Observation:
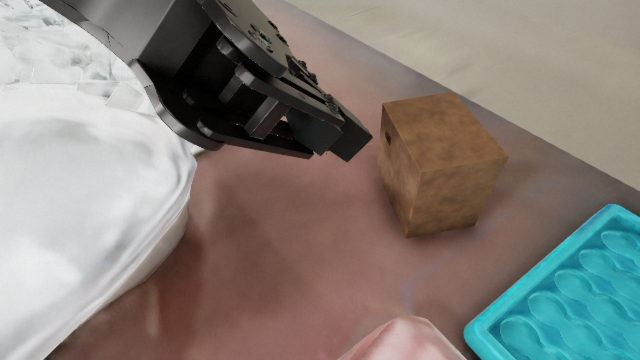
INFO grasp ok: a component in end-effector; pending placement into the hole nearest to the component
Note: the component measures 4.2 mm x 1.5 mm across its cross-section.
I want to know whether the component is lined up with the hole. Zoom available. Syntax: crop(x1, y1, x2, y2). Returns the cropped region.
crop(330, 90, 430, 190)
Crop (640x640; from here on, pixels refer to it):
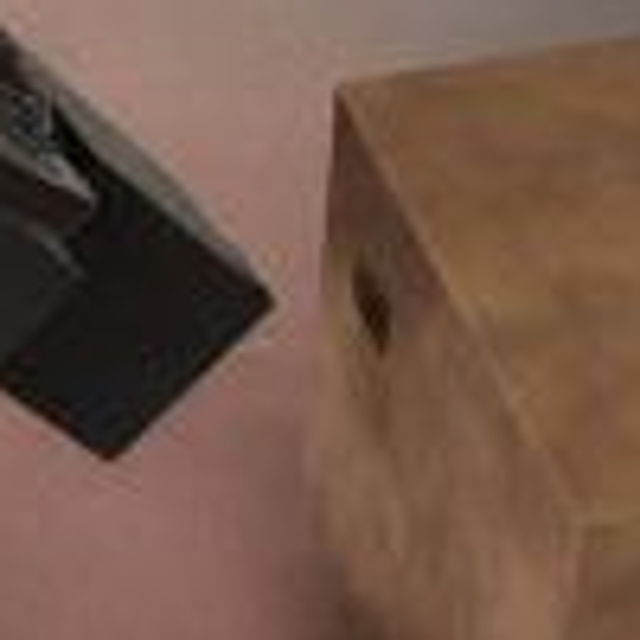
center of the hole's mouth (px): [370, 304]
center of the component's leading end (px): [266, 323]
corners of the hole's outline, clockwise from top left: [357, 247], [390, 312], [384, 362], [352, 297]
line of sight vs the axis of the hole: 73°
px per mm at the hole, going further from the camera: 4.3
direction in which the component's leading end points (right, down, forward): [0.97, -0.20, 0.15]
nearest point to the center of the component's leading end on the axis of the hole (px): [264, 322]
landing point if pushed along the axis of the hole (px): [372, 305]
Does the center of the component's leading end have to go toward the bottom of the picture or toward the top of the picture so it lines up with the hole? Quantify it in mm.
0.1 mm up
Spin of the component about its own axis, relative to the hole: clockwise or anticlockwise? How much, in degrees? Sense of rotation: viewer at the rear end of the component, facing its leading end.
Unclear from this view: probably between 16° clockwise and 33° anticlockwise. I'd look again from closer, or from another side.
